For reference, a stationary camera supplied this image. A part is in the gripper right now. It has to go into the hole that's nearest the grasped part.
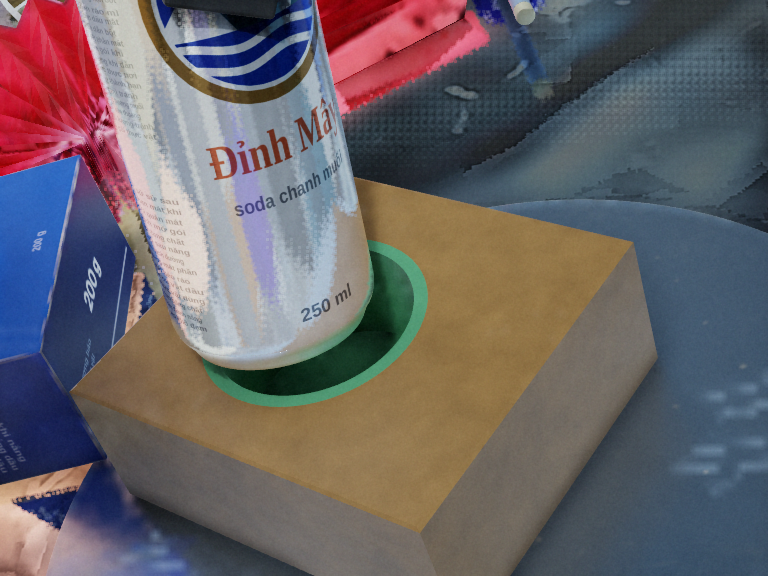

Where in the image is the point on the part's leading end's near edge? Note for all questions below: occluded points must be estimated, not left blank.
(299, 365)
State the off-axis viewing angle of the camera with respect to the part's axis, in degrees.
60
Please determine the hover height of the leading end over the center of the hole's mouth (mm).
7
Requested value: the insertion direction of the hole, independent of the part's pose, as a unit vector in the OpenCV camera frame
[0.27, 0.72, 0.64]
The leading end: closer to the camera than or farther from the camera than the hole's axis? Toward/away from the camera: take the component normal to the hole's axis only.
Closer
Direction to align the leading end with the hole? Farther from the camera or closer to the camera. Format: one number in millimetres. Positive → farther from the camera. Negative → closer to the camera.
4
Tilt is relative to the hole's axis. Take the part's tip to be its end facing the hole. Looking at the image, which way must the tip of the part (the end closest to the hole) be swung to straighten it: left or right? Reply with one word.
right
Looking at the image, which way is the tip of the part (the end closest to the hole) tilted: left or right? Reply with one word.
left
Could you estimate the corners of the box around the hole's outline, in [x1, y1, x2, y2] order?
[215, 247, 413, 395]
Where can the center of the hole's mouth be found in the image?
(313, 318)
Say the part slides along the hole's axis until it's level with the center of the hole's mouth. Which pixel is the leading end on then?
(287, 340)
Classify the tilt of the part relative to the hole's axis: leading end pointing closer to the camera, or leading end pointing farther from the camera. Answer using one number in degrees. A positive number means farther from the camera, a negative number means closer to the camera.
-9
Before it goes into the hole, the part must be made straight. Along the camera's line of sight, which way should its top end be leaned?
Toward the camera
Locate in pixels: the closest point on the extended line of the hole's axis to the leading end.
(304, 298)
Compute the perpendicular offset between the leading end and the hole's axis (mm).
9
